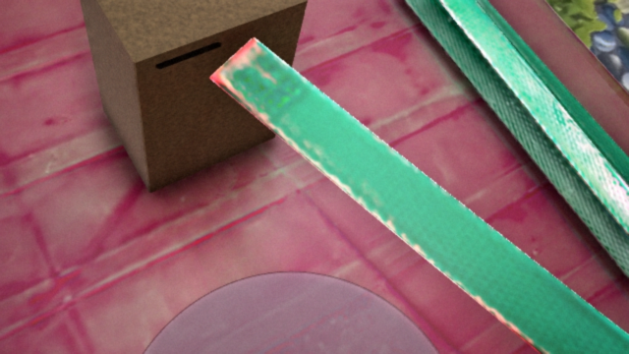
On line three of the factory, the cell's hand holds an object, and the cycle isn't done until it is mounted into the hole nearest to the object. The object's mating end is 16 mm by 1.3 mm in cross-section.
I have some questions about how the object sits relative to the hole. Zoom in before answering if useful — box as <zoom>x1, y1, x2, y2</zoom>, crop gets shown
<zoom>90, 0, 410, 320</zoom>
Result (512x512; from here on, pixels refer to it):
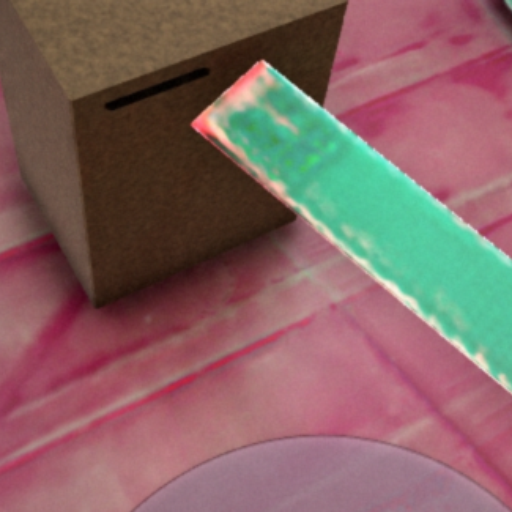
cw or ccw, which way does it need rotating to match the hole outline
cw
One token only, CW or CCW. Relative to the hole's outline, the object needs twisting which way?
CW
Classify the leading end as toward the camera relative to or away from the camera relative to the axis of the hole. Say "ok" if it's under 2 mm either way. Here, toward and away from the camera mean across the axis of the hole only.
away
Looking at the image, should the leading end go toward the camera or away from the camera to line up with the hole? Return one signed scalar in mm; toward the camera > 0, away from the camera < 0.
2.5
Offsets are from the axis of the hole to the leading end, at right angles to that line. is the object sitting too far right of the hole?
yes
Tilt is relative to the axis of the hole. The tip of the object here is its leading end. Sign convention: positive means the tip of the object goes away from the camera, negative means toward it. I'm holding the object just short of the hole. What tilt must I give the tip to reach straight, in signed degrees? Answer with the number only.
5
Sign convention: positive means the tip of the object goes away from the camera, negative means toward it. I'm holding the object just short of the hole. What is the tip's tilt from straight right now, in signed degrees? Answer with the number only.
-5
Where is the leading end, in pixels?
(226, 91)
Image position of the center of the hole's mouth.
(158, 88)
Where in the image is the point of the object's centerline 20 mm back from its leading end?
(329, 172)
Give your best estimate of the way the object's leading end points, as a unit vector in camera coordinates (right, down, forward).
[-0.76, -0.62, 0.20]
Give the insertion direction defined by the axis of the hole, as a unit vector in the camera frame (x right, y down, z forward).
[-0.53, -0.79, 0.30]
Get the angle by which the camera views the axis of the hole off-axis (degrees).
57°
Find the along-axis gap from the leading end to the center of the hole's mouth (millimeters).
4.9 mm
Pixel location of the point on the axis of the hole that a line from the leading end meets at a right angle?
(174, 113)
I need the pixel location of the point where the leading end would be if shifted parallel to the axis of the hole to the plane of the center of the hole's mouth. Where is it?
(210, 67)
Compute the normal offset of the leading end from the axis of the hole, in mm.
8.5 mm
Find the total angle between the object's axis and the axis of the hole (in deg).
18°
